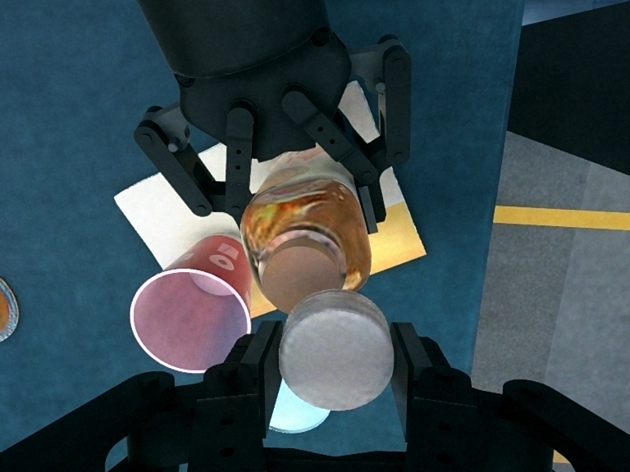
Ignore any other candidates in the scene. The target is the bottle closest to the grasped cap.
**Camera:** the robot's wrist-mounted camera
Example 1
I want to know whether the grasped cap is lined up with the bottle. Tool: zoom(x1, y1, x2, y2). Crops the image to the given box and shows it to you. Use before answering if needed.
zoom(220, 170, 500, 450)
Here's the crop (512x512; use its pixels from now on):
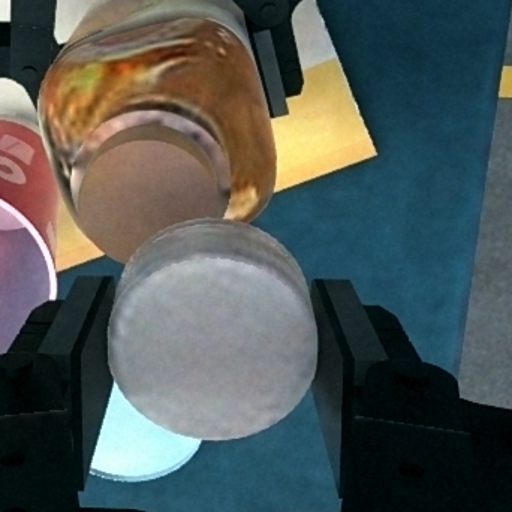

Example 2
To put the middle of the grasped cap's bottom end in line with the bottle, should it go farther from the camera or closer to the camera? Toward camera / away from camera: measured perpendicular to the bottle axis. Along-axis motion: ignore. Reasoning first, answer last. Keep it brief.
Leading end at (212, 306), bottle at (148, 206)
Gap along the axis ≈ 24.5 mm
Pushed straight on, it lands at (212, 244)
Its miss has a component of 31.9 px farther from the camera
Scale that way ≈ 3.9 px/mm
Offset = 31.9 / 3.9 = 8.2 mm
So: closer

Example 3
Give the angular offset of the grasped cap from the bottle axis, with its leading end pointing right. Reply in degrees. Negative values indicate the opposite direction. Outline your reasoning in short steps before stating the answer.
Leading end at (212, 306)
10 mm back along its center line: (212, 333)
If it were straight, that would be at (212, 336)
The difference has a component of 0.4 px left
At about 5.31 px/mm, that's 0.4 / 5.31 = 0.1 mm
Its tail end leans asin(0.1 / 10) = 1° that way, so its leading end points right
So: 1

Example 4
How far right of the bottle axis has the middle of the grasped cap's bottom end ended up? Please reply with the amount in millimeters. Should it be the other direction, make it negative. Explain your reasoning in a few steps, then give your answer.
Leading end at (212, 306), bottle at (148, 206)
Gap along the axis ≈ 24.5 mm
Pushed straight on, it lands at (212, 244)
Its miss has a component of 68.0 px right
Scale that way ≈ 4.4 px/mm
Offset = 68.0 / 4.4 = 15.5 mm
So: 15.5

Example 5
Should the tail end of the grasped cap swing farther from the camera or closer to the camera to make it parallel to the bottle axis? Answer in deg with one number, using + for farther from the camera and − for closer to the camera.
4

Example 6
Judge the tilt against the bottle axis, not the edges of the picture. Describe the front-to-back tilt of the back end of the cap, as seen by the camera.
Leaning toward the camera

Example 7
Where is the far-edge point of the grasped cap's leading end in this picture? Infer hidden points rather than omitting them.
(203, 388)

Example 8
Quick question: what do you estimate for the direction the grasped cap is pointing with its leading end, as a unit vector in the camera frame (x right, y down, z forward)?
[0.05, -0.29, 0.96]
